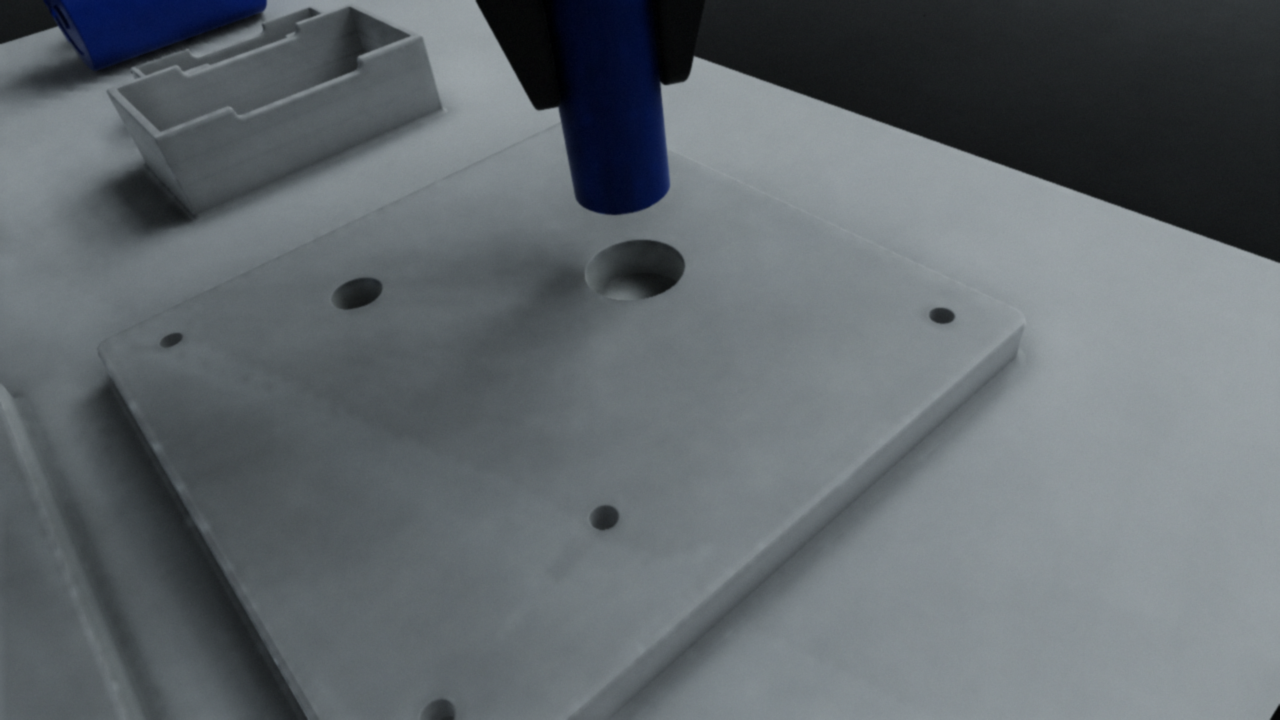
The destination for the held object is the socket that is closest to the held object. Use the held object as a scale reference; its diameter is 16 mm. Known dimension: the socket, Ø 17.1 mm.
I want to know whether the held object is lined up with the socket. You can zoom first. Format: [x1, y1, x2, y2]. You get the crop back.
[380, 0, 880, 500]
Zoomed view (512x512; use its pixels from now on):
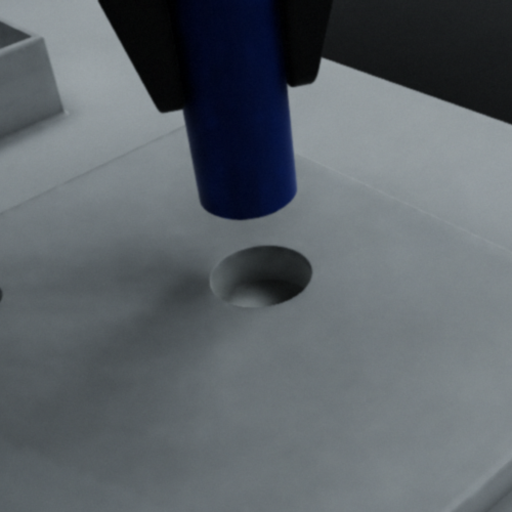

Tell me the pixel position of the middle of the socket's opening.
[260, 274]

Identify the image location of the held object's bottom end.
[248, 194]

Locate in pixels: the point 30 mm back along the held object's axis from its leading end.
[221, 7]

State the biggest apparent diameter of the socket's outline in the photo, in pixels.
101 px

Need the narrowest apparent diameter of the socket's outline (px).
60 px

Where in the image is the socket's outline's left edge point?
[209, 281]

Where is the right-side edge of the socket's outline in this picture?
[311, 268]

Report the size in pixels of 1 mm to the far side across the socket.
3.5

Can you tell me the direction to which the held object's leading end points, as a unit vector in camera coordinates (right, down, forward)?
[0.11, 0.74, 0.66]

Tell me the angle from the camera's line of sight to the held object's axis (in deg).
60 degrees

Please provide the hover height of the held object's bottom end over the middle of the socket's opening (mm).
13 mm

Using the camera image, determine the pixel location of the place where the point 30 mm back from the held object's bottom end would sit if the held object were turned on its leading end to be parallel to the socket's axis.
[223, 8]

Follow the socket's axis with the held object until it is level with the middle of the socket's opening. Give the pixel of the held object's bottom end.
[257, 260]

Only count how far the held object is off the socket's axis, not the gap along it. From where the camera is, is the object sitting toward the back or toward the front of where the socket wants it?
back

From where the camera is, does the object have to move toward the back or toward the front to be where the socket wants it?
front
